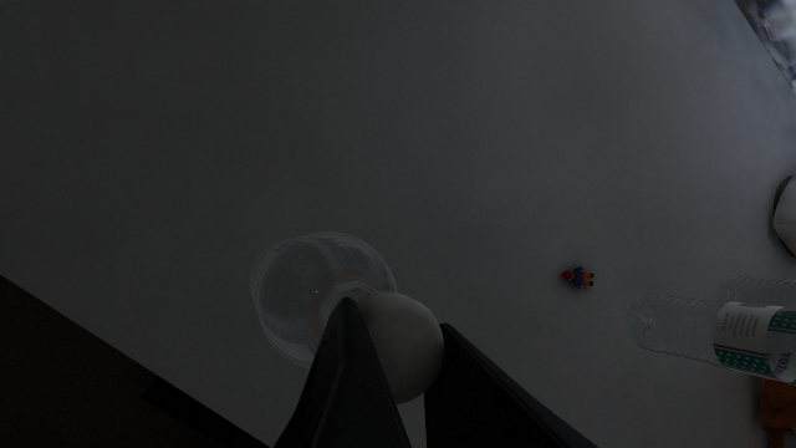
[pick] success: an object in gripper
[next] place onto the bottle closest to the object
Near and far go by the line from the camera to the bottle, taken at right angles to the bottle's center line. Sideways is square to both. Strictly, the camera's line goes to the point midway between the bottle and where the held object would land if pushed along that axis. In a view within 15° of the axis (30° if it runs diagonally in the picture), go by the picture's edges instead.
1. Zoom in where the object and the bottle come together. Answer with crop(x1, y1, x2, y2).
crop(250, 240, 450, 440)
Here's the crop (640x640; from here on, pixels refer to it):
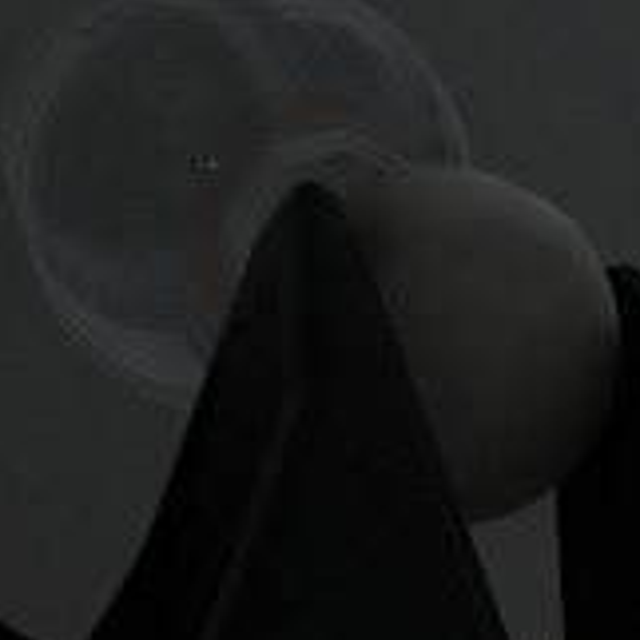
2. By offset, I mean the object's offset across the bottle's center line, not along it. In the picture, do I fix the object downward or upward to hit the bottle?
Fix it upward in the picture.
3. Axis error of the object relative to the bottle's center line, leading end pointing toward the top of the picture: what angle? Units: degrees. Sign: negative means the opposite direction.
+1.4
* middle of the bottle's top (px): [343, 236]
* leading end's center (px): [427, 324]
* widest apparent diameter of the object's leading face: 331 px
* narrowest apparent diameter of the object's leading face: 296 px
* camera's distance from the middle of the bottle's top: 15.0 cm
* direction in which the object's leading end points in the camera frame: [-0.34, 0.05, 0.94]
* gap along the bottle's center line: 33.1 mm
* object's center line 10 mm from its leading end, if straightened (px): [468, 350]
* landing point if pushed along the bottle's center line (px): [328, 263]
